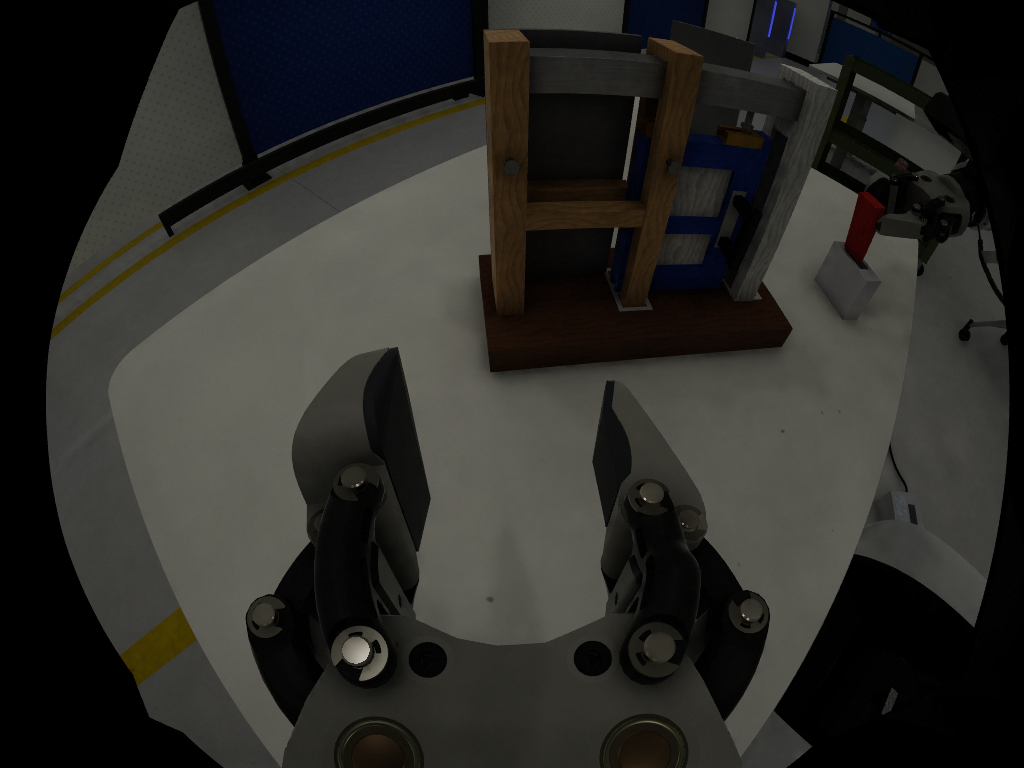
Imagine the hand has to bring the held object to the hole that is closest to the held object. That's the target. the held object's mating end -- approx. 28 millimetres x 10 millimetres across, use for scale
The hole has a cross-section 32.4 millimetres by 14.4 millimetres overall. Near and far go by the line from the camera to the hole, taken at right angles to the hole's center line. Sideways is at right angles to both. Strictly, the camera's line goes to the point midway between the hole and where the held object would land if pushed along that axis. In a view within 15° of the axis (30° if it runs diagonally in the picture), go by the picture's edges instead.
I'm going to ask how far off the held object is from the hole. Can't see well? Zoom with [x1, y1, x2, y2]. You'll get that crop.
[800, 190, 900, 290]
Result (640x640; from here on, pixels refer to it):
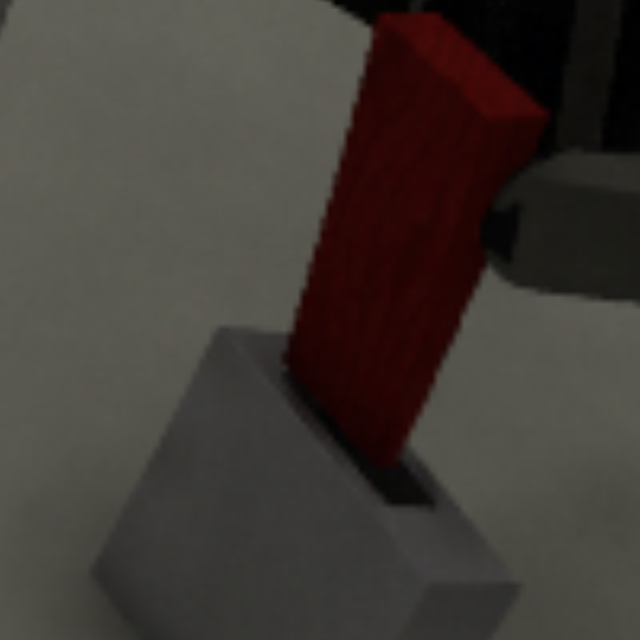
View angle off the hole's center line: 66 deg
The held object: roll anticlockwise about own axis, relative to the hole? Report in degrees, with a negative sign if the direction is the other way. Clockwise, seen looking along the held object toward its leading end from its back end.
1
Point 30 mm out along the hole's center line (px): (439, 294)
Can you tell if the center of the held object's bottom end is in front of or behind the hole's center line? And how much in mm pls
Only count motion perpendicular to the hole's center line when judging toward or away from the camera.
Unclear from this view: somewhere between 4 mm in front and 8 mm behind. I'd look again from closer, or from another side.
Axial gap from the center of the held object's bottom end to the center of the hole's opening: 1 mm
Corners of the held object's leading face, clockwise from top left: (277, 361), (300, 359), (397, 469), (375, 472)
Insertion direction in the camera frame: [0.00, 0.59, 0.81]
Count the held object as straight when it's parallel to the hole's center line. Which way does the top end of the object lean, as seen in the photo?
Left
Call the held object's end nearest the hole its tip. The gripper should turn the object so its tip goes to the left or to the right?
So the tip goes to the left.
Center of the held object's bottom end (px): (337, 414)
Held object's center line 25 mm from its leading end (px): (383, 291)
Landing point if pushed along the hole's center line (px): (335, 418)
